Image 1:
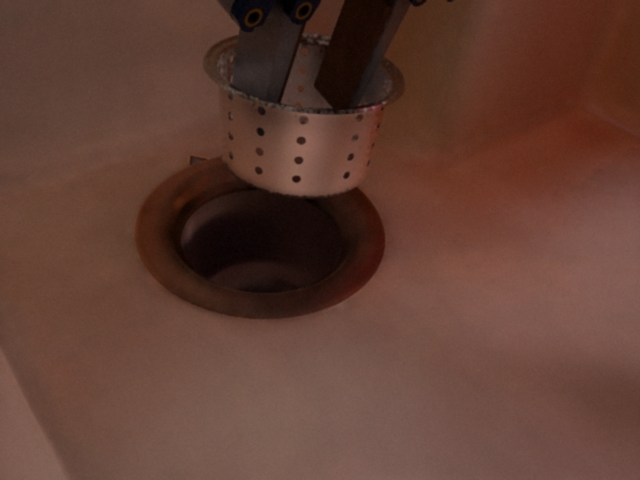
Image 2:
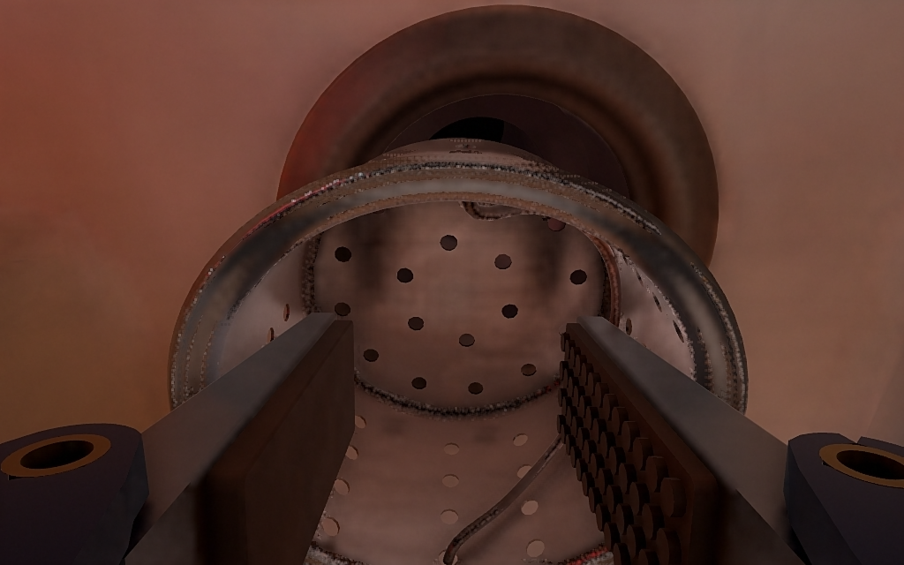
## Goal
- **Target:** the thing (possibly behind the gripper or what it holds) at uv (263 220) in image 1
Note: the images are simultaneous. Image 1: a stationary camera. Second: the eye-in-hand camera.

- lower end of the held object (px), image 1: (295, 160)
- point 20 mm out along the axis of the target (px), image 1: (265, 185)
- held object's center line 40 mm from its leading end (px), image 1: (305, 71)
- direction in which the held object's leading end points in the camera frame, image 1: [-0.12, 0.79, 0.60]
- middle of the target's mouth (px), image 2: (500, 252)
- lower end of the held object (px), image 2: (458, 292)
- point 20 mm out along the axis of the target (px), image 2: (510, 285)
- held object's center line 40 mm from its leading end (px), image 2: (454, 427)
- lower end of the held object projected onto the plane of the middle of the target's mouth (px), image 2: (451, 238)
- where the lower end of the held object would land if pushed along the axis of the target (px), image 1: (290, 215)
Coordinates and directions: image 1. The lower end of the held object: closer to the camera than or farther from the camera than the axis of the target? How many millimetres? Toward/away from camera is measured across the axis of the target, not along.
farther, 4.9 mm
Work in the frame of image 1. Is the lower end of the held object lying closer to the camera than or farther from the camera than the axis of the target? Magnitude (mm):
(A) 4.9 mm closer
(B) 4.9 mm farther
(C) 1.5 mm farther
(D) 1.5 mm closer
B
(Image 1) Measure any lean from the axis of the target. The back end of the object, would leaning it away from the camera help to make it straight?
No
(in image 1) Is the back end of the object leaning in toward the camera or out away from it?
away
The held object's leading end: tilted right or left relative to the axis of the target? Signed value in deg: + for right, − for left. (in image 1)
-1
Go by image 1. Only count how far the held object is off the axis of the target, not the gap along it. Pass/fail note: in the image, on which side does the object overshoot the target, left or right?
Right
